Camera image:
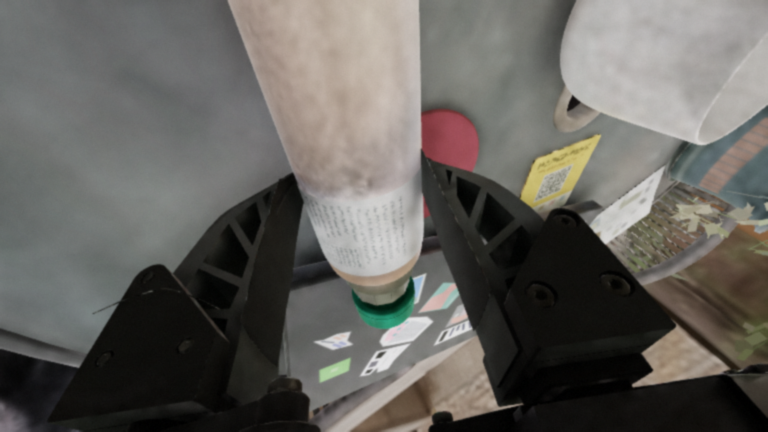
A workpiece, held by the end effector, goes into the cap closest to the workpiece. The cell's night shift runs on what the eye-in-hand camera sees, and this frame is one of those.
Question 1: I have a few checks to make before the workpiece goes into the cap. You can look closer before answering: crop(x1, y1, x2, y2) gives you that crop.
crop(270, 90, 560, 380)
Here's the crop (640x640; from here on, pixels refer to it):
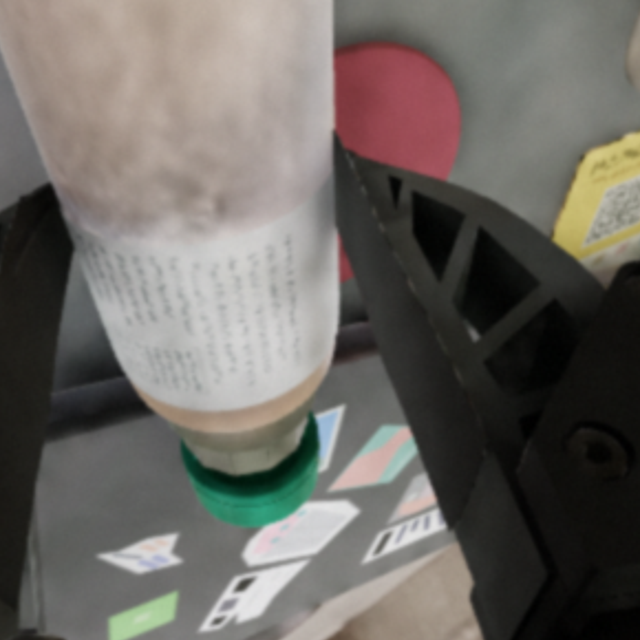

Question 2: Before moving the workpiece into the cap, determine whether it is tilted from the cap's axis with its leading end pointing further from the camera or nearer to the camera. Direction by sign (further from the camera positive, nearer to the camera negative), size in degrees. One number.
3

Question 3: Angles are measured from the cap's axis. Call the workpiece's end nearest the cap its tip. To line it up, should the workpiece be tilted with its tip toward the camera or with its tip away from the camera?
Tilt it 3° with its tip toward the camera.

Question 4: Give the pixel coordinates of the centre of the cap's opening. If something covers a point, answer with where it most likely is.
[249, 435]

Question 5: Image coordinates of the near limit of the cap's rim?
[258, 485]

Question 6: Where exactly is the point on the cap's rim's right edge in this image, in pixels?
[306, 423]

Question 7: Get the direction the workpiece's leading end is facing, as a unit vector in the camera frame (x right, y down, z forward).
[0.11, 0.74, 0.67]

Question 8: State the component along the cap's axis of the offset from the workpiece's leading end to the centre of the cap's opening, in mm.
11.4 mm

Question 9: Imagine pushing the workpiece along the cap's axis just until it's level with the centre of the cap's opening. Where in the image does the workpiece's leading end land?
[248, 443]
